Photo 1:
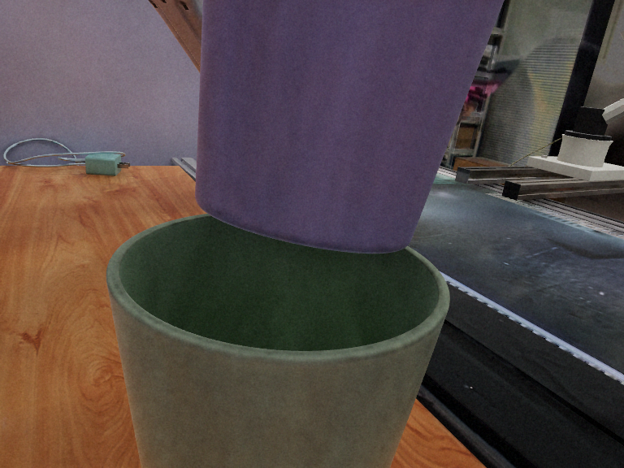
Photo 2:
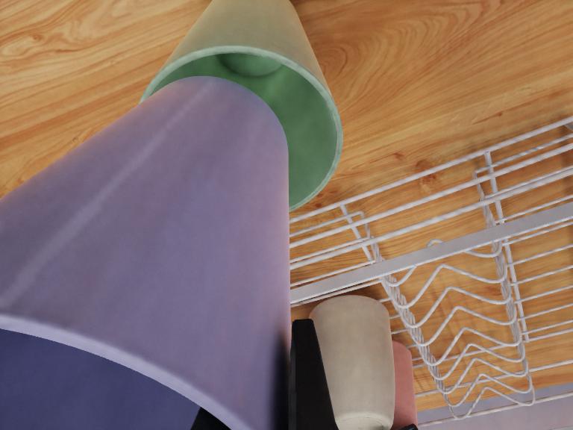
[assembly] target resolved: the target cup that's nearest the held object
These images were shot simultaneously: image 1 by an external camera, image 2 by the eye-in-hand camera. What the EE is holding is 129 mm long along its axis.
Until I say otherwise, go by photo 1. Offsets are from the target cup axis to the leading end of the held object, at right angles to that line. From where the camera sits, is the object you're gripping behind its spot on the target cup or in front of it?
Behind

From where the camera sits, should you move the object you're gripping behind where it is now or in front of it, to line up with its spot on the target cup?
In front

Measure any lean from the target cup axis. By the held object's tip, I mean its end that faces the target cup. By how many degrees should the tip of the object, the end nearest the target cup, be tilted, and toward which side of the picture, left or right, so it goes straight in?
6° to the right

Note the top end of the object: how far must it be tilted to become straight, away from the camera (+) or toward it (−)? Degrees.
-7°

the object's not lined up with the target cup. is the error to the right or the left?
to the right

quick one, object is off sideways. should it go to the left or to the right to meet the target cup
to the left
